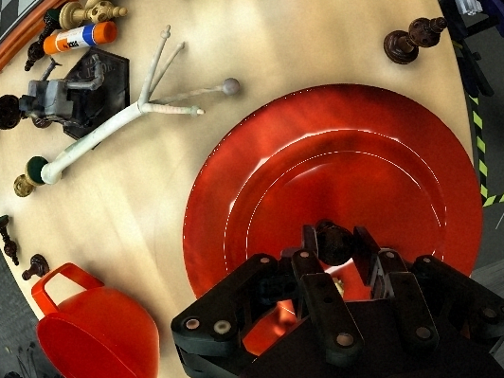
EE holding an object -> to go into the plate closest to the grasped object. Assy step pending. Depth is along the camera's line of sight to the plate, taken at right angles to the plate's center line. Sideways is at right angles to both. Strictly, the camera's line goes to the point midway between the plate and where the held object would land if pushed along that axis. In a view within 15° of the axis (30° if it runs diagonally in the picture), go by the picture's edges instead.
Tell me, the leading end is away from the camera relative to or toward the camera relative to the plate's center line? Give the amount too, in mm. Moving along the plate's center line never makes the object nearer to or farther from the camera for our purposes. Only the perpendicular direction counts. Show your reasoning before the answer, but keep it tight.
Leading end at (325, 229), plate at (349, 255)
Gap along the axis ≈ 0.6 mm
Pushed straight in, it lands at (325, 228)
Its miss has a component of 34.9 px toward the camera
Scale that way ≈ 1.19 px/mm
Offset = 34.9 / 1.19 = 29.3 mm
Final answer: toward, 29.3 mm
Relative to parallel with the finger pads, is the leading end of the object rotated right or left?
left
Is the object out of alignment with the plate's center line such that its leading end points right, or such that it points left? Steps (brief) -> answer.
Leading end at (325, 229)
30 mm back along its center line: (334, 244)
If it were straight, that would be at (332, 246)
The difference has a component of 2.6 px right
At about 1.61 px/mm, that's 2.6 / 1.61 = 1.6 mm
Its tail end leans asin(1.6 / 30) = 3° that way, so its leading end points left
Final answer: left
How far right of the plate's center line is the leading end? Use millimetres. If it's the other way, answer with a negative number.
-8.3
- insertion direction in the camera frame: [0.02, -0.33, 0.94]
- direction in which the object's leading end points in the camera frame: [-0.01, -0.28, 0.96]
